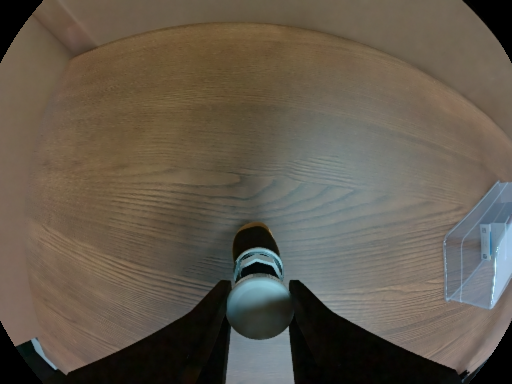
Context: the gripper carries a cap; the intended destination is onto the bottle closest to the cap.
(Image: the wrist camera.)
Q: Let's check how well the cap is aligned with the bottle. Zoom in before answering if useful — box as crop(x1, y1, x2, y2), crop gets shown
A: crop(210, 210, 350, 350)
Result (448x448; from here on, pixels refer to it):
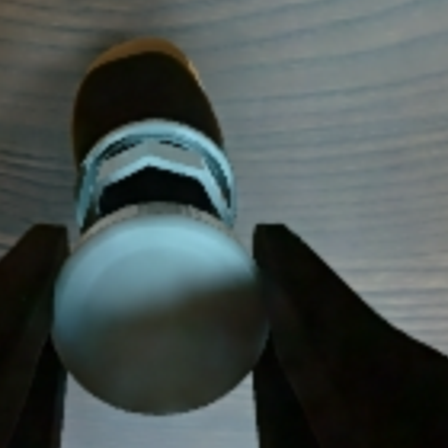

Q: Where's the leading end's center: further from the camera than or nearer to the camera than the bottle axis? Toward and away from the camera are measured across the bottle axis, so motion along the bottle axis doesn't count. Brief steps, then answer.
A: Leading end at (159, 295), bottle at (156, 227)
Gap along the axis ≈ 8.1 mm
Pushed straight on, it lands at (158, 273)
Its miss has a component of 46.6 px further from the camera
Scale that way ≈ 5.49 px/mm
Offset = 46.6 / 5.49 = 8.5 mm
So: further

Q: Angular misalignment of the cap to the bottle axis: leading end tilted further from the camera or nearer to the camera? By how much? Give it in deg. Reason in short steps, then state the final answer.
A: Leading end at (159, 295)
10 mm back along its center line: (159, 310)
If it were straight, that would be at (159, 325)
The difference has a component of 14.4 px nearer to the camera
At about 6.06 px/mm, that's 14.4 / 6.06 = 2.4 mm
Its tail end leans asin(2.4 / 10) = 14° that way, so its leading end points further from the camera
So: further, 14°
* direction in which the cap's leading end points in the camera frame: [0.01, 0.33, 0.94]
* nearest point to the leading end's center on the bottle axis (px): (156, 245)
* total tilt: 14°
